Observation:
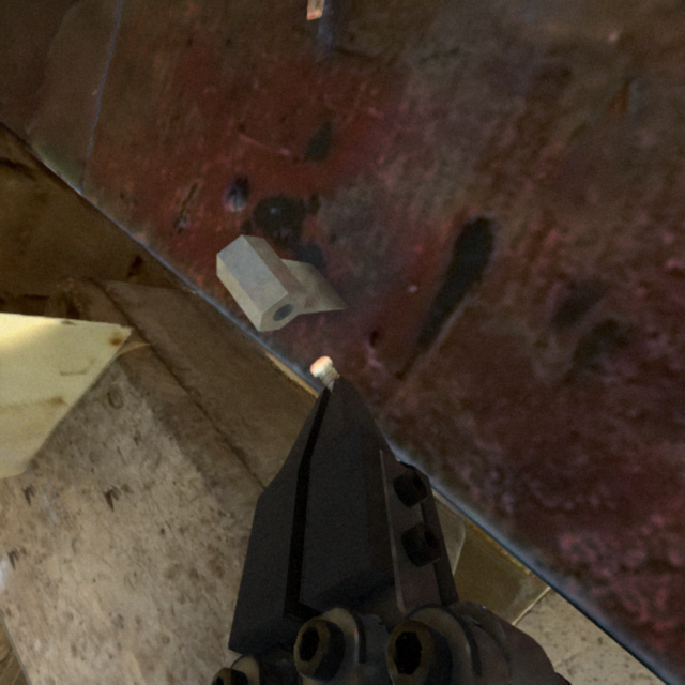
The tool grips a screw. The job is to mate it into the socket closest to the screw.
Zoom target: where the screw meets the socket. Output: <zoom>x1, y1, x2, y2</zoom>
<zoom>260, 290, 380, 410</zoom>
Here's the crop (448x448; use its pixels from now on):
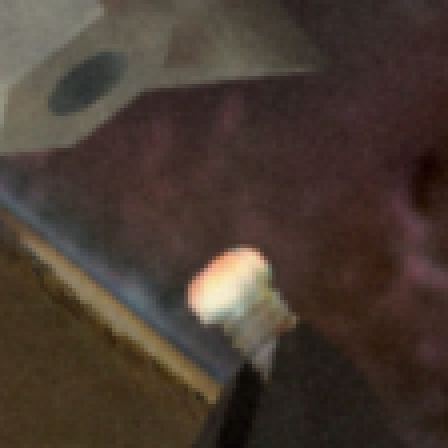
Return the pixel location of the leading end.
(213, 265)
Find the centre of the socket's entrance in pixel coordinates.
(88, 83)
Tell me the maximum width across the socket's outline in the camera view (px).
94
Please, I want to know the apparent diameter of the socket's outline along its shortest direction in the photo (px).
40
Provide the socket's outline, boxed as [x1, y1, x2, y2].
[48, 50, 127, 116]
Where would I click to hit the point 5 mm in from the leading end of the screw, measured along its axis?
(255, 318)
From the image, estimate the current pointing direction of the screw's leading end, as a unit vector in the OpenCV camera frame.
[-0.62, -0.77, 0.17]
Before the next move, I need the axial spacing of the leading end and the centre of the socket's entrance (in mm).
16.5
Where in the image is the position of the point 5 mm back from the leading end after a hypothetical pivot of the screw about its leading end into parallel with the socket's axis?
(254, 317)
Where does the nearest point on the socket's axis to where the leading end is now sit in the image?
(216, 249)
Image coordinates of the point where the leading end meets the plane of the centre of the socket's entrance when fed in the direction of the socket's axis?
(88, 102)
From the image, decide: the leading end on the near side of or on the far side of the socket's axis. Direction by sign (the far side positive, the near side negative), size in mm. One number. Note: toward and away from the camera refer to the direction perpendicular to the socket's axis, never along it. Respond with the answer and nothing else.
2.8
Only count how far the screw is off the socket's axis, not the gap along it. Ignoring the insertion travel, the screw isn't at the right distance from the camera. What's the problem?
It's too far from the camera.
